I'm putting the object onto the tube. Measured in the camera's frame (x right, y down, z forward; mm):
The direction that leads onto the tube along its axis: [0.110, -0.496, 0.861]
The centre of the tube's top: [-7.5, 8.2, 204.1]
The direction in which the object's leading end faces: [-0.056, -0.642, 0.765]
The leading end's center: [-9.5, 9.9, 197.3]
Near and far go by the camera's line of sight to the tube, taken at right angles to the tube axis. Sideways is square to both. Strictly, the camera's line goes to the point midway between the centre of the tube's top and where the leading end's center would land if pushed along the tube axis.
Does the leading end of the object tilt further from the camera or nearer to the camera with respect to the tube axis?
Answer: Nearer
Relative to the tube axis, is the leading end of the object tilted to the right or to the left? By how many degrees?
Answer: Left, 12°
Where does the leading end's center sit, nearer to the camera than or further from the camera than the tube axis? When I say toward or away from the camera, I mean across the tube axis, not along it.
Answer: Nearer
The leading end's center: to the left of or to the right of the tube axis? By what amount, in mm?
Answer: Left, 1.6 mm
